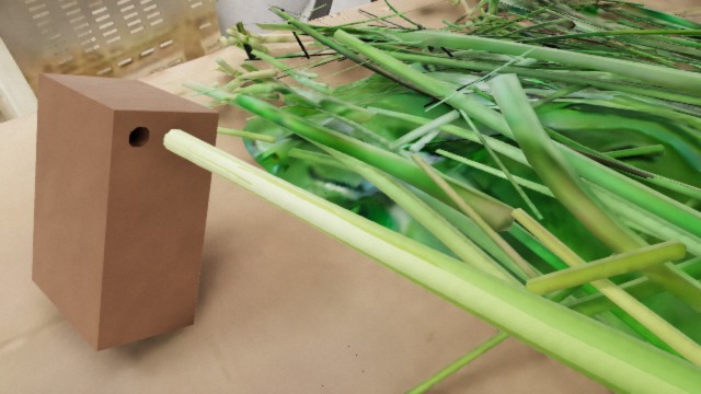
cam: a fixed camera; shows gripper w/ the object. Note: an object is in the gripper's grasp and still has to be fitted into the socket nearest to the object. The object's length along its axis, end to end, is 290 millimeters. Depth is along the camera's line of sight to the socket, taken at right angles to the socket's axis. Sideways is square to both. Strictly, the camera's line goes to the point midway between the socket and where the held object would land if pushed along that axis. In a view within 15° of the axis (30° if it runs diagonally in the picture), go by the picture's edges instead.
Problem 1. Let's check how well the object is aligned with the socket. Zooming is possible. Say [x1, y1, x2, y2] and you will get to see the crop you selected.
[70, 0, 330, 260]
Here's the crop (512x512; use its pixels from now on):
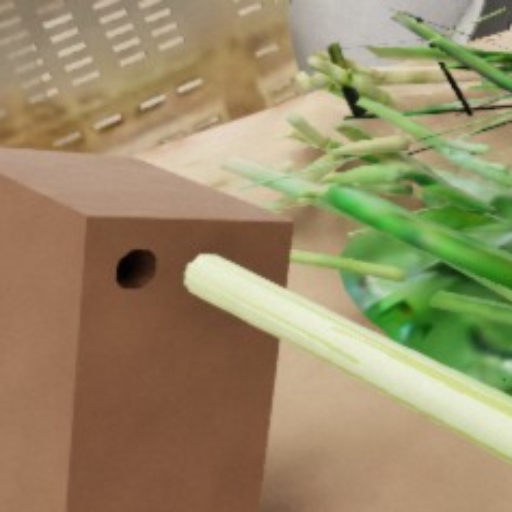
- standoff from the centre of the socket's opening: 22 mm
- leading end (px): (199,271)
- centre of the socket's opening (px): (136,269)
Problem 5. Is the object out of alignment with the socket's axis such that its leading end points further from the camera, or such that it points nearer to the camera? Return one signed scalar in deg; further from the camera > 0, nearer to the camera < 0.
1
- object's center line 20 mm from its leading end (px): (301,322)
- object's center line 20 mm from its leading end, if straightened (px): (305,323)
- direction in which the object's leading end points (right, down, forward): [-0.70, -0.32, 0.64]
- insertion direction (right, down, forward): [-0.71, -0.32, 0.62]
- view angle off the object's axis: 32°
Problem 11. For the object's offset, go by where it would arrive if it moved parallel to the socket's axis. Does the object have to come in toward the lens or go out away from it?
out
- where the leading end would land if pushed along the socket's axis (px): (103,224)
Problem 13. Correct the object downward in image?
Yes
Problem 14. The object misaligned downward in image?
No
